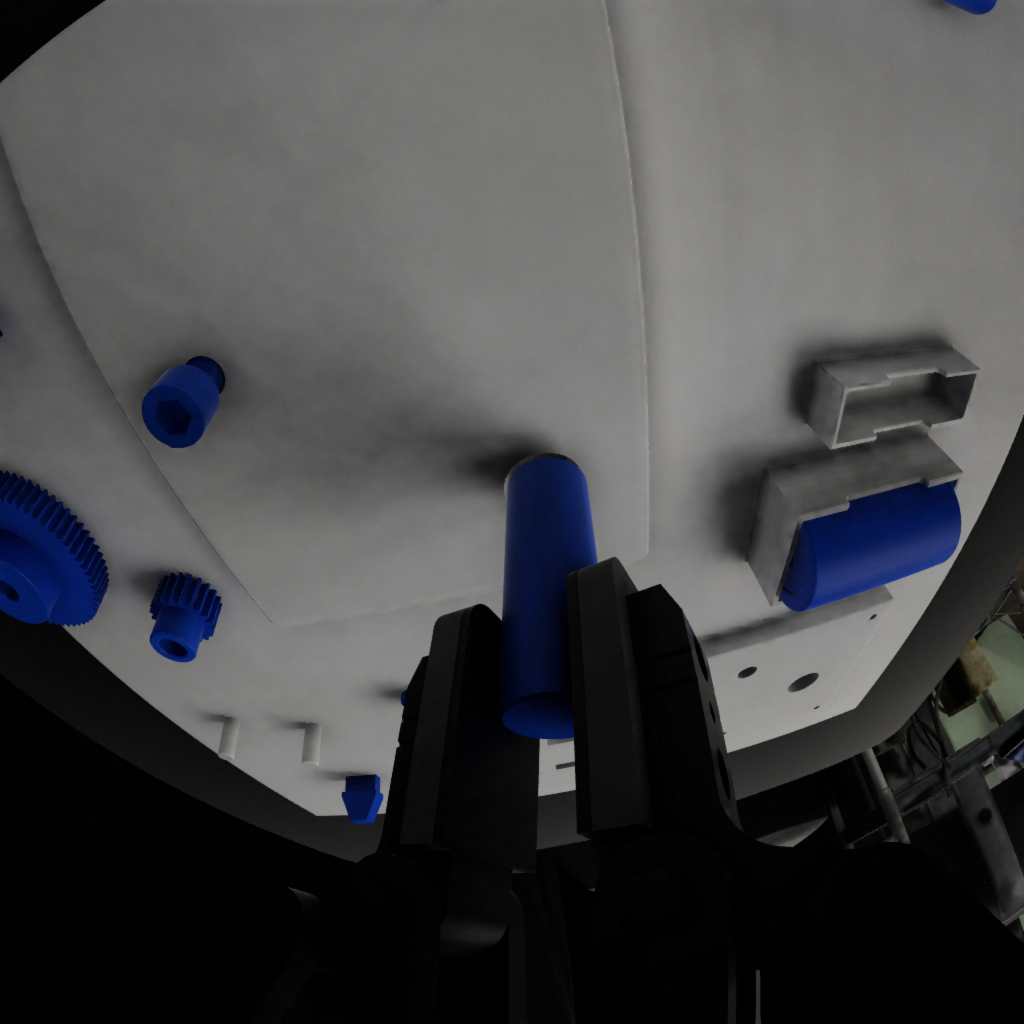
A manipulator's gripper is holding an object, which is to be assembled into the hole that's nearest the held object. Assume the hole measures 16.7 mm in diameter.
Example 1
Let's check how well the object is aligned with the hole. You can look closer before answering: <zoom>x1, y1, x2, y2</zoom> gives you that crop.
<zoom>270, 300, 740, 770</zoom>
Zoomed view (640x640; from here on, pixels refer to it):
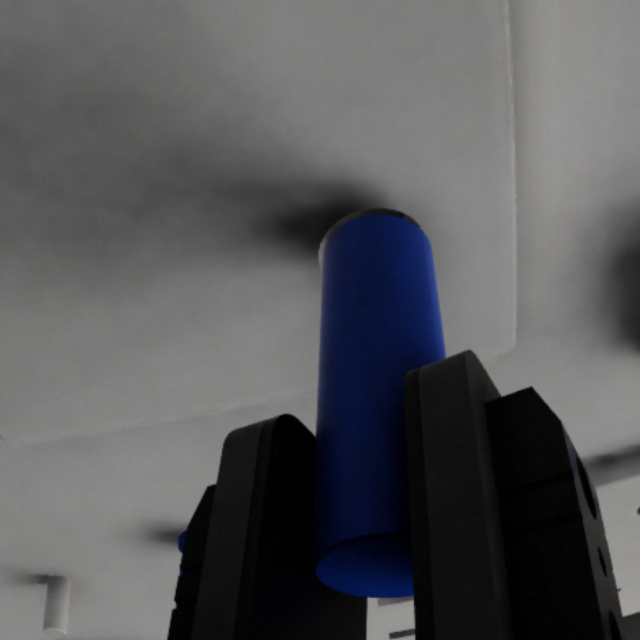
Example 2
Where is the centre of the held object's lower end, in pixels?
(377, 255)
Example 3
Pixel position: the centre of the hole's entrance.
(372, 252)
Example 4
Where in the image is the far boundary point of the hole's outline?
(382, 291)
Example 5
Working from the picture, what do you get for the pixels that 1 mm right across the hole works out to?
6.4
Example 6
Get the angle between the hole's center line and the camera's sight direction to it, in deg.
40°
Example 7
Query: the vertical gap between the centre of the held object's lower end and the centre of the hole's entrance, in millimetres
5.8 mm
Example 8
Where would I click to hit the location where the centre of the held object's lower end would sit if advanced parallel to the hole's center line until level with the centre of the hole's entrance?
(371, 232)
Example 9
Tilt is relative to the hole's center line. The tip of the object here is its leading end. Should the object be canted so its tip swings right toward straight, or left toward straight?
Left
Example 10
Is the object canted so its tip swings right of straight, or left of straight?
Right
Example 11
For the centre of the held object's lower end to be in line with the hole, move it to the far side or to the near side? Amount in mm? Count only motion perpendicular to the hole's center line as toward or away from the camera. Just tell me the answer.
far side, 4.1 mm
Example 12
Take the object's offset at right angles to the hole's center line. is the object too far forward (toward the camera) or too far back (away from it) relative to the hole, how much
too far forward, 4.1 mm
